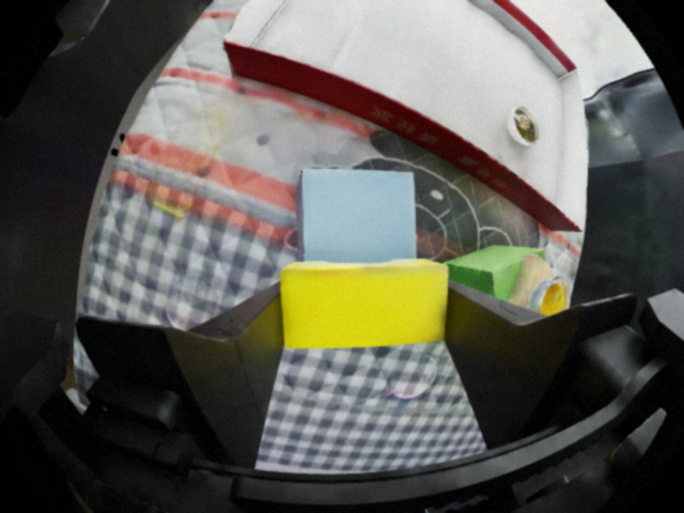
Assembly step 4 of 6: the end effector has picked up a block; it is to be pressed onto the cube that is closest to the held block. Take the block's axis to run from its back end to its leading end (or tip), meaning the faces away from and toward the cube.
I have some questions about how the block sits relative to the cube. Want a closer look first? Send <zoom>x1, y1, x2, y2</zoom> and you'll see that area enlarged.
<zoom>160, 100, 530, 470</zoom>
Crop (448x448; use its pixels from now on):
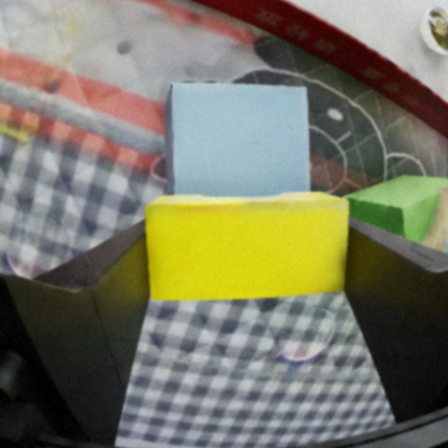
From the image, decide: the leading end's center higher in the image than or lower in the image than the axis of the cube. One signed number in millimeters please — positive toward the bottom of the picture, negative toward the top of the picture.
+28.4
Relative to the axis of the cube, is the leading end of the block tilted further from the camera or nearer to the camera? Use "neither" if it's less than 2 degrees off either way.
further
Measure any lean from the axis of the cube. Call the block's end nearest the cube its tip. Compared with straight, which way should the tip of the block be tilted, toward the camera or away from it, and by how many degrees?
Toward the camera, 10.7°
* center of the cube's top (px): (246, 156)
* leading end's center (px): (242, 233)
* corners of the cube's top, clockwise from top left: (170, 82), (308, 86), (311, 224), (176, 235)
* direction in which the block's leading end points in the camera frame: [-0.02, -0.08, 1.00]
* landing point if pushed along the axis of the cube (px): (232, 225)
